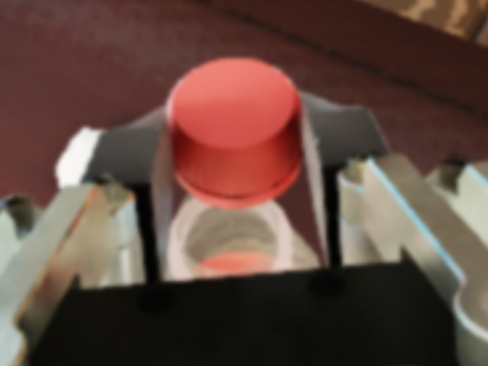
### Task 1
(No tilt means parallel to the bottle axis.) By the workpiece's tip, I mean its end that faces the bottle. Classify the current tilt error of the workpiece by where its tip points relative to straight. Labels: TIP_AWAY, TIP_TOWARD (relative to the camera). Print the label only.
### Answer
TIP_TOWARD
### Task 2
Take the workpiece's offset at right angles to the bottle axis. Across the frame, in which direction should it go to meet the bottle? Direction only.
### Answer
left
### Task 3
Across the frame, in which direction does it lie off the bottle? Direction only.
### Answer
right
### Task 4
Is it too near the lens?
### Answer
No
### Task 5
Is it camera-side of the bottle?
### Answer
No.
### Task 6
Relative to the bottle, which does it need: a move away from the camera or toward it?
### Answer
toward
